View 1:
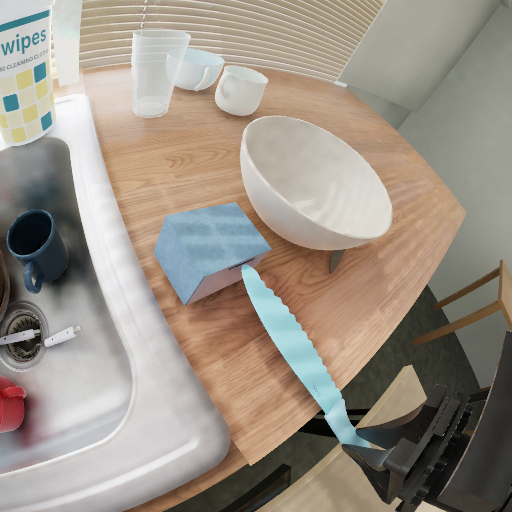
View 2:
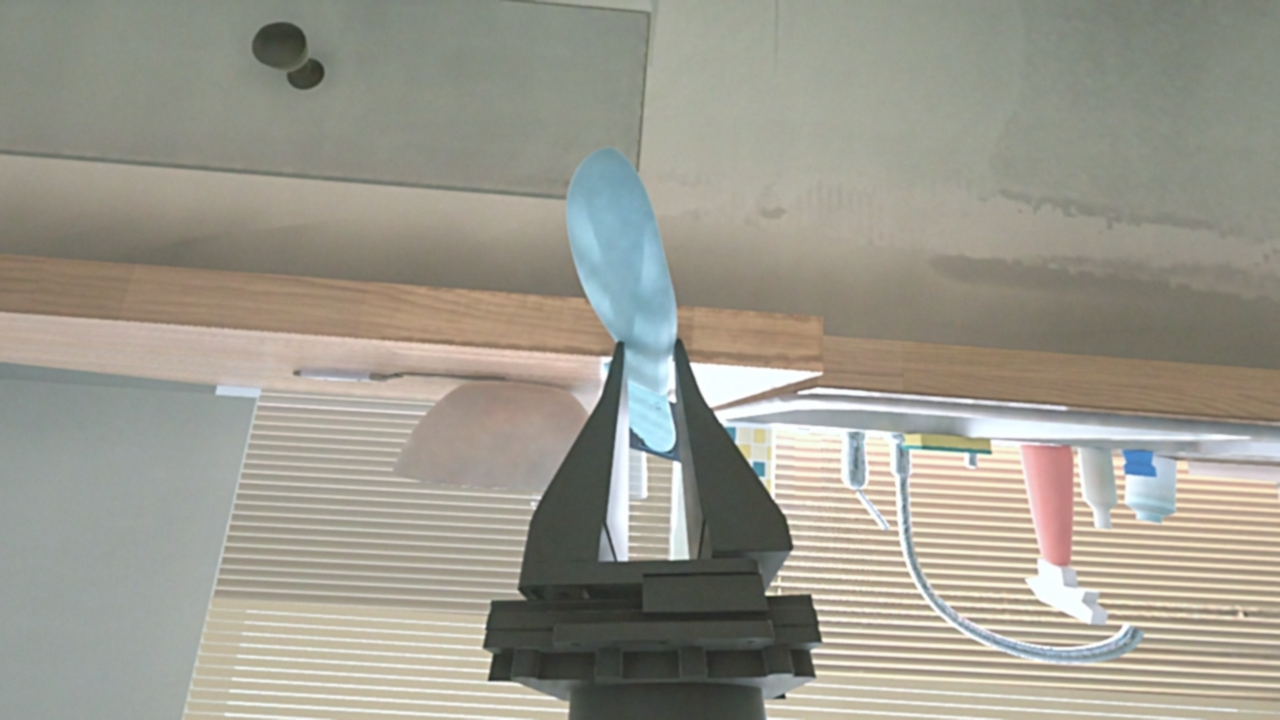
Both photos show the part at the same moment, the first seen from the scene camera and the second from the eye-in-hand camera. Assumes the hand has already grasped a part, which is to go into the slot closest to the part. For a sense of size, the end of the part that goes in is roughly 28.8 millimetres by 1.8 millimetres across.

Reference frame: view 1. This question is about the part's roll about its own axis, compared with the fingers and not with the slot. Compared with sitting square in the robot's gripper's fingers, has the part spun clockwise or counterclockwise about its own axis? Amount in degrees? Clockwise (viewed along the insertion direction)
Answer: 22.7 degrees clockwise
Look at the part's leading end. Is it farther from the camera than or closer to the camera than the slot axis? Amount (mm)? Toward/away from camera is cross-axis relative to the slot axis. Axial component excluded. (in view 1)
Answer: 0.0 mm
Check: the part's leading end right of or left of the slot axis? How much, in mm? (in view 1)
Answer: 0.1 mm left
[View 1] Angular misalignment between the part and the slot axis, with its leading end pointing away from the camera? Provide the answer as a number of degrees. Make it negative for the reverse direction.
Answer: -13.6
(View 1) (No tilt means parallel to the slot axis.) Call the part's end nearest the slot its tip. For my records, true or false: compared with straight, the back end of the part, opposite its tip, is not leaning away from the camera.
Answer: False
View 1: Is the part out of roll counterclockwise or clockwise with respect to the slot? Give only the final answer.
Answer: clockwise
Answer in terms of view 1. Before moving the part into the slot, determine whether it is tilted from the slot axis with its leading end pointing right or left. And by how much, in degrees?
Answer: 5.0 degrees right
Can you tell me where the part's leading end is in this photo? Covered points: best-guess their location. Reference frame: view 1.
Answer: (243, 264)
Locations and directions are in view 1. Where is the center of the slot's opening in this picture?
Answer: (242, 263)
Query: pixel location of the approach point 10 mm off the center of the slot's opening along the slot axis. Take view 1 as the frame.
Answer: (249, 273)
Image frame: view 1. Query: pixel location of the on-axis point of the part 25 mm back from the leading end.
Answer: (259, 291)
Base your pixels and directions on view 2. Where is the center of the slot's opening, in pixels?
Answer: (656, 449)
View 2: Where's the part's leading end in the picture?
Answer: (656, 449)
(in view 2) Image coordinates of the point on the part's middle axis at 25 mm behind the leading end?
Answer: (655, 442)
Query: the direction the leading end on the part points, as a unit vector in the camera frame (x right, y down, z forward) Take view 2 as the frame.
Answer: [0.07, 0.41, 0.91]
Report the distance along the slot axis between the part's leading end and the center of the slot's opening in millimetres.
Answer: 1.2 mm
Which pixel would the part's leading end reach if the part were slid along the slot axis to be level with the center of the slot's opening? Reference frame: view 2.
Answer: (656, 449)
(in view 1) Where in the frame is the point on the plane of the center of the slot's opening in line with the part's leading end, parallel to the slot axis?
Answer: (242, 263)
